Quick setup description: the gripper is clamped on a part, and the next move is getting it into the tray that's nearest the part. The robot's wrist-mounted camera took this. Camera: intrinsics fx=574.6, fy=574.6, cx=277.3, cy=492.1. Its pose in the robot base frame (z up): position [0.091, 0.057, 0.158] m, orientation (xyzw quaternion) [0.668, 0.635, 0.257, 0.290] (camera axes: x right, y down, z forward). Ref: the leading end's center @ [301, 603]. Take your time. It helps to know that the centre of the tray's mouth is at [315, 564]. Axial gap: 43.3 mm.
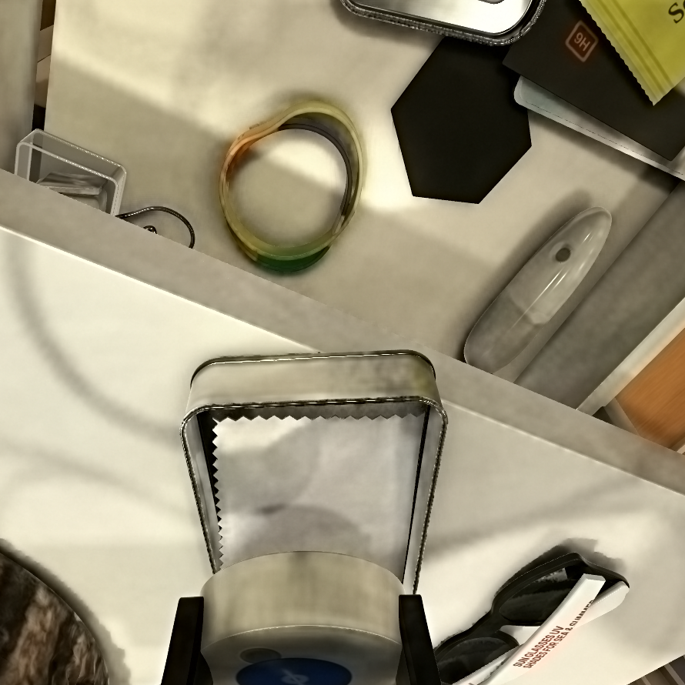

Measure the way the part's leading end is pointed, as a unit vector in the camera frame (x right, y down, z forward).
[0.00, -0.79, 0.62]

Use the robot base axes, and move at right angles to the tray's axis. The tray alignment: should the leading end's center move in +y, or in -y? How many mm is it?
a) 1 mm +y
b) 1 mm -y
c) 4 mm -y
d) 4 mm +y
d

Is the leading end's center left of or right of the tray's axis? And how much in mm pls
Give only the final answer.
5 mm left

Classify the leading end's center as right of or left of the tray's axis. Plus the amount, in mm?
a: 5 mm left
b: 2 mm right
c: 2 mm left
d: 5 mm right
a

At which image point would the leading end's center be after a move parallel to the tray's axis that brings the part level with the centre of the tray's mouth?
[301, 491]

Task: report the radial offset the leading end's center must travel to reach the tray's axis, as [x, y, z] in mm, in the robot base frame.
[39.6, 4.1, 0.0]

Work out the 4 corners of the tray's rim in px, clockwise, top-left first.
[178, 410], [448, 401], [400, 660], [236, 661]

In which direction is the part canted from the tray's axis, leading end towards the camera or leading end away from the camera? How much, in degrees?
6° towards

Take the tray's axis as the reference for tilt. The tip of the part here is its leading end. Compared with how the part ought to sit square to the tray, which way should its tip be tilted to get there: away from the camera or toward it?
Away from the camera

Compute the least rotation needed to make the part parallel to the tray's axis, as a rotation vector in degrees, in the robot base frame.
[1, -6, 0]

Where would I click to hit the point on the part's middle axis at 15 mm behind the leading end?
[302, 655]

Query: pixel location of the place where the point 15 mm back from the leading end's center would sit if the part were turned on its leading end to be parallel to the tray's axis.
[301, 652]

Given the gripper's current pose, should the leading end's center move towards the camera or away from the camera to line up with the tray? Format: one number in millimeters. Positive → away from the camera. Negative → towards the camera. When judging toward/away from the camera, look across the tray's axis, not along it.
40

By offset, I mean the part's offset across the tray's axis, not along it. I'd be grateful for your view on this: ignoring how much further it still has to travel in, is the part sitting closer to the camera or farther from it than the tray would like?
closer

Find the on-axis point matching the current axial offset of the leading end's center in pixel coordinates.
[318, 671]

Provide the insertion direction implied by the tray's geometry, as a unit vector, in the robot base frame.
[0.00, 0.00, -1.00]

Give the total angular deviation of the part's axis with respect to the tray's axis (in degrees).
6
